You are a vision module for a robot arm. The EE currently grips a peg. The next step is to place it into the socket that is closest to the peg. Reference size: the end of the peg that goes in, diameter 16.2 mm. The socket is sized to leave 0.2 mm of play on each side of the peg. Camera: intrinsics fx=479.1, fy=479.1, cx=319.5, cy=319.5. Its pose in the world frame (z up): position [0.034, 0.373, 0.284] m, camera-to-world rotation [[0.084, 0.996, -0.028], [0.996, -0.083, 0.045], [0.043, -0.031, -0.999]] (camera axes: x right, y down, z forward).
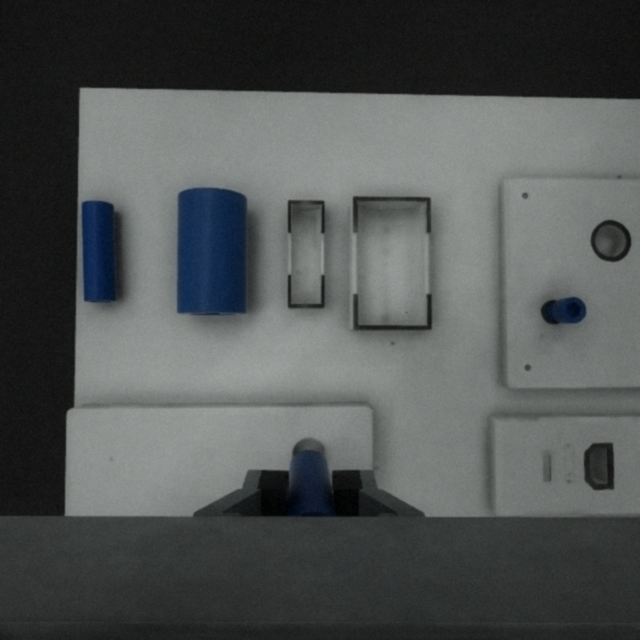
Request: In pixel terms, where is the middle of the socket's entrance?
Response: (309, 455)
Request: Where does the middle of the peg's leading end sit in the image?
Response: (308, 468)
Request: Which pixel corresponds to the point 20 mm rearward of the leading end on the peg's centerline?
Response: (310, 491)
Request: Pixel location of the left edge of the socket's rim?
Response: (292, 455)
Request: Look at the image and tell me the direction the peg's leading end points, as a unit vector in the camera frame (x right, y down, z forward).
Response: [-0.04, -0.12, 0.99]
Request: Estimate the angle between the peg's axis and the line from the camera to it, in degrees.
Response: 24
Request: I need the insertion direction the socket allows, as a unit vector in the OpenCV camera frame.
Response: [-0.04, 0.03, 1.00]
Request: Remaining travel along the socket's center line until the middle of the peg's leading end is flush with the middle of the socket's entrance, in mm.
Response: Unclear when looking along the axis: about 23 to 49 mm. A side view would help.
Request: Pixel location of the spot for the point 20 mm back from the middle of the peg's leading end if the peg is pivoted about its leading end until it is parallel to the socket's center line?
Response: (310, 483)
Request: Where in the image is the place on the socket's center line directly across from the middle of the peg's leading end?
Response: (311, 480)
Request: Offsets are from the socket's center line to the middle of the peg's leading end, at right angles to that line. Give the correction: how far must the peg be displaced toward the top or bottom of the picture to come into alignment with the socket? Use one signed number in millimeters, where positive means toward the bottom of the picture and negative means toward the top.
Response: +4.8 mm
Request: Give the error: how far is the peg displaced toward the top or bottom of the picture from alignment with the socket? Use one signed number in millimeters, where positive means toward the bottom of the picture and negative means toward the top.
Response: -4.8 mm
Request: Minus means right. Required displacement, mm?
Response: -0.9 mm
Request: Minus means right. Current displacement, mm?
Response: 0.9 mm
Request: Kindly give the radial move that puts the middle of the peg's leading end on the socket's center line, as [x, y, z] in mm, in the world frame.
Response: [4.9, 0.5, 0.0]
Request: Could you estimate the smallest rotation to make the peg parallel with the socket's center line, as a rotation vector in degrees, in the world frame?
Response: [-1, -9, 0]
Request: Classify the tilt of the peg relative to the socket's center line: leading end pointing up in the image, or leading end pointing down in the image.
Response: up
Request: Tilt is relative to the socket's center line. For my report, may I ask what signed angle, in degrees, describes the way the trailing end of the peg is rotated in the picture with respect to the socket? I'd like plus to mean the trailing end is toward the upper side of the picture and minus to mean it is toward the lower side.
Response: -9°
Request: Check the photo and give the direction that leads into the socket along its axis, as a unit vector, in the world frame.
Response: [0.00, 0.00, -1.00]
